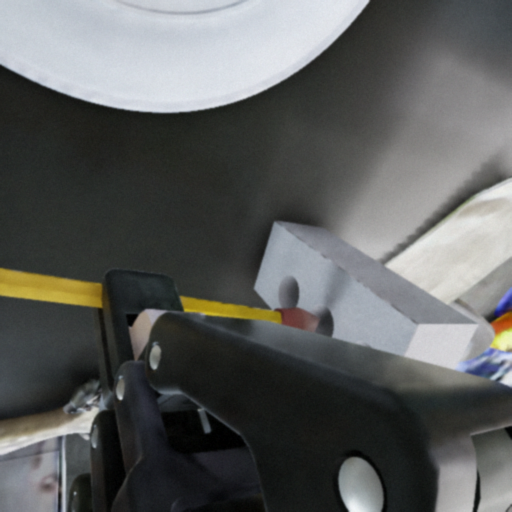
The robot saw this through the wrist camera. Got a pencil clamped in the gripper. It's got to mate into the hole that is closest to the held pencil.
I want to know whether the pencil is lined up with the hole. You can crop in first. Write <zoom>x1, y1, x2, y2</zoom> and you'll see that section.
<zoom>210, 240, 360, 390</zoom>
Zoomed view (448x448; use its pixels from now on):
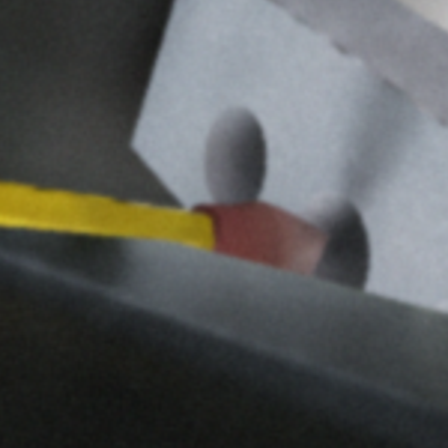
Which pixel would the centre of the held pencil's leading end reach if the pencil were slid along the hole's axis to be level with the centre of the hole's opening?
[329, 255]
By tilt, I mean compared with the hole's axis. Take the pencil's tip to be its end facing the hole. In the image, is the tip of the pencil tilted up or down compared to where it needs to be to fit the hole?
down
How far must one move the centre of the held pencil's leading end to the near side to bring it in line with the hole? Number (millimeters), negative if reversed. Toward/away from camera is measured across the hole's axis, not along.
-0.4
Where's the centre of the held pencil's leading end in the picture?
[316, 255]
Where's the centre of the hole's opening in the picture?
[328, 253]
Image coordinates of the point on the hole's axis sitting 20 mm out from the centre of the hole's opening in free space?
[211, 253]
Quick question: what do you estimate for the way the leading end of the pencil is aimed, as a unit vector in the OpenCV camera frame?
[0.82, 0.20, 0.54]
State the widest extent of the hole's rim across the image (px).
127 px
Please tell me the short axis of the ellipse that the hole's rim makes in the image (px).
79 px
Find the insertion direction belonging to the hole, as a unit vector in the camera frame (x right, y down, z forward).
[0.87, 0.09, 0.49]
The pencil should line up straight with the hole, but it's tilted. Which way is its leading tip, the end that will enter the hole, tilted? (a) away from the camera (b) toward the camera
a
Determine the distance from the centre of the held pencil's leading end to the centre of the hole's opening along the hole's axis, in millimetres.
2.4 mm
